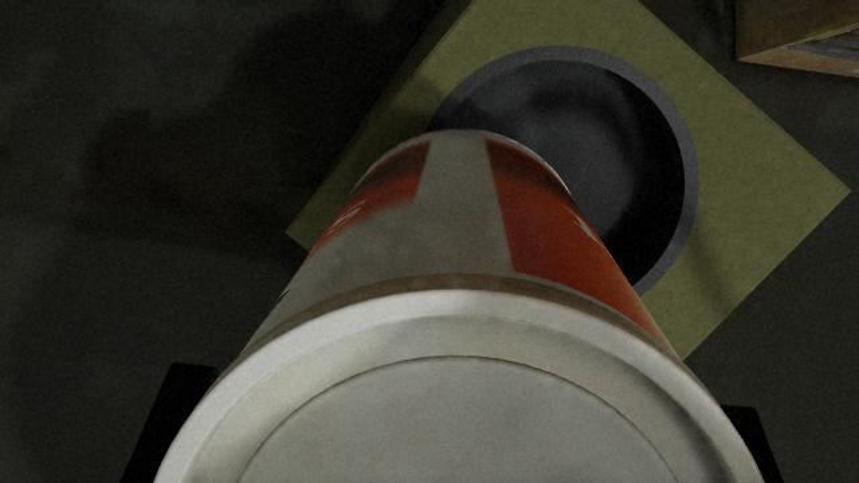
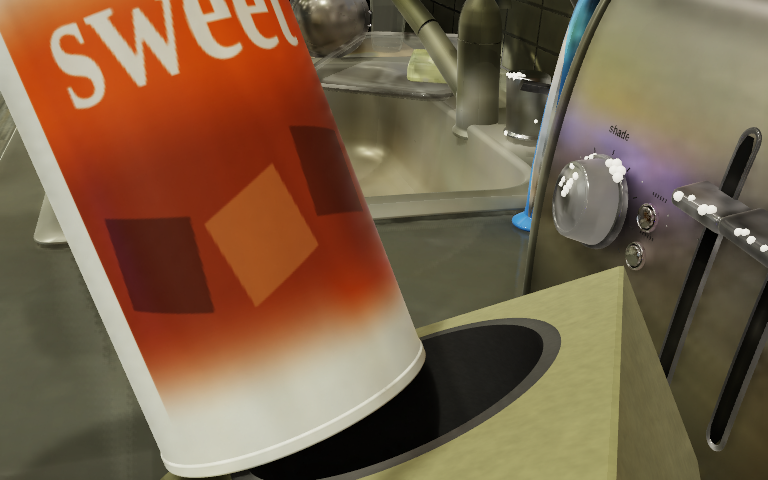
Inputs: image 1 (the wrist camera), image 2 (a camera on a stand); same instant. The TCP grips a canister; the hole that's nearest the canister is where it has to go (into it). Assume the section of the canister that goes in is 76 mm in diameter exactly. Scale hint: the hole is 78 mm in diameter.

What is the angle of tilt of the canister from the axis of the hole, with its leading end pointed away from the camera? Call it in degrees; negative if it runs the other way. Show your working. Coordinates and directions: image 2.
If it were straight, the canister would be seen about 75° from end-on
It's seen about 74° from end-on
Its tail end leans 75 - 74 = 1° towards the camera, so its leading end points away from the camera
Final answer: 1
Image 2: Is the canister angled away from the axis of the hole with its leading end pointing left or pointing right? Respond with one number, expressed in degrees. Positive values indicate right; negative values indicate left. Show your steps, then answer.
Leading end at (297, 401)
50 mm back along its center line: (228, 233)
If it were straight, that would be at (224, 235)
The difference has a component of 4.4 px right
At about 3.78 px/mm, that's 4.4 / 3.78 = 1.2 mm
Its tail end leans asin(1.2 / 50) = 1° that way, so its leading end points left
Final answer: -1
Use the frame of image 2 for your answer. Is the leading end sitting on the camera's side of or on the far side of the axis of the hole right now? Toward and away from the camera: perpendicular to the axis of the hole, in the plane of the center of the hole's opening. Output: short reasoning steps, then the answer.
Leading end at (297, 401), hole at (393, 393)
Gap along the axis ≈ 1.8 mm
Pushed straight in, it lands at (299, 406)
Its miss has a component of 26.6 px away from the camera
Scale that way ≈ 1.07 px/mm
Offset = 26.6 / 1.07 = 24.9 mm
Final answer: Far side
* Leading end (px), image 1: (459, 250)
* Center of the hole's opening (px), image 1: (554, 190)
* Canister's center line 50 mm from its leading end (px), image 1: (459, 296)
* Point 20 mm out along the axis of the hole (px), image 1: (559, 203)
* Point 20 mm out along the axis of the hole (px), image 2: (362, 320)
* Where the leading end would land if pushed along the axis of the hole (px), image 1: (459, 249)
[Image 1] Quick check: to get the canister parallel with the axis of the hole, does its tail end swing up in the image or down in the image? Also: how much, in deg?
Down, 1°
